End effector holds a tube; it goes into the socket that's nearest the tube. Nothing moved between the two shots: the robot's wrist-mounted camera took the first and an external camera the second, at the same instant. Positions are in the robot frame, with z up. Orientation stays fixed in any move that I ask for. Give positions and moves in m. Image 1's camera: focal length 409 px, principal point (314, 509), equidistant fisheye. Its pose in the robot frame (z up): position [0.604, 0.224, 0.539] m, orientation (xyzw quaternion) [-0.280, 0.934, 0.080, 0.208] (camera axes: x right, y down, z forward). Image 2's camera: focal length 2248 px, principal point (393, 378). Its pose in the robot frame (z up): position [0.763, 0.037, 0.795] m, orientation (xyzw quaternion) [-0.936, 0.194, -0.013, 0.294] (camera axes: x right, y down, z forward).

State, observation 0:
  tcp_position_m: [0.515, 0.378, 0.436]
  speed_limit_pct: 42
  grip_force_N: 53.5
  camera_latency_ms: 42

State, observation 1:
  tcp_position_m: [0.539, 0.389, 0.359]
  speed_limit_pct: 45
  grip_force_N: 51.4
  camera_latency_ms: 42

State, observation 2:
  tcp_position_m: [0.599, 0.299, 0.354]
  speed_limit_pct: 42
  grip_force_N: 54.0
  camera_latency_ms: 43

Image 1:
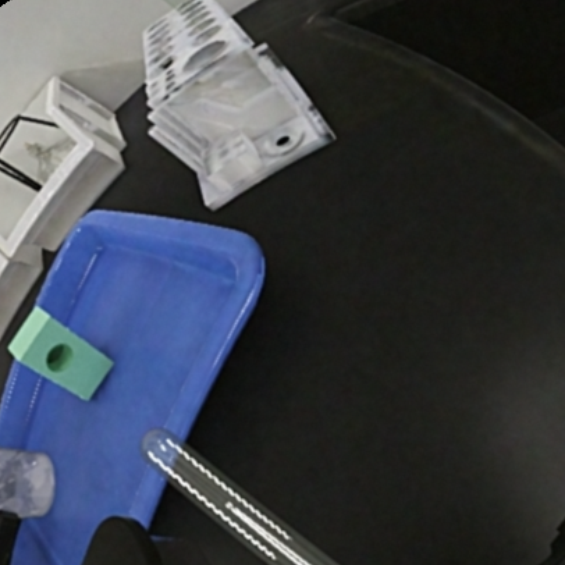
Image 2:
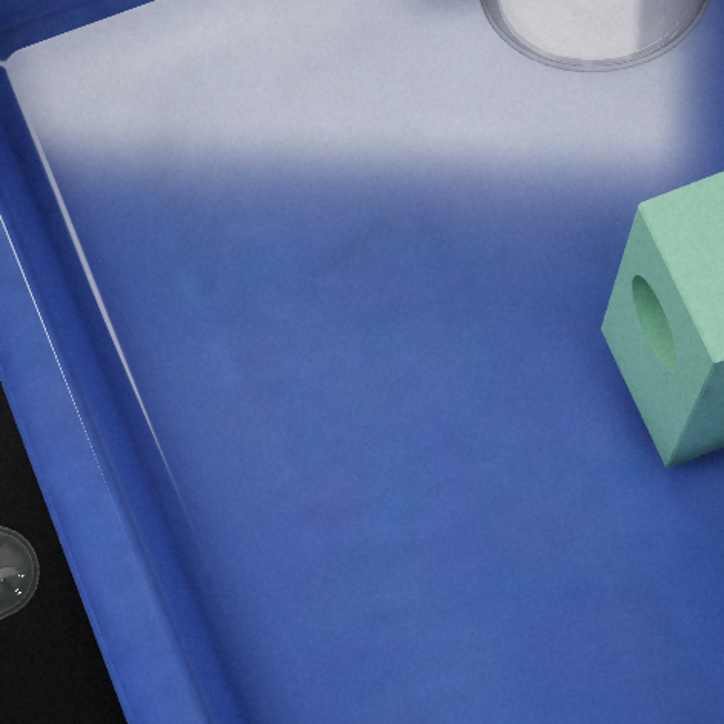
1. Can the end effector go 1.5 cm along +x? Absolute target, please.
[0.614, 0.299, 0.354]
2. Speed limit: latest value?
42%
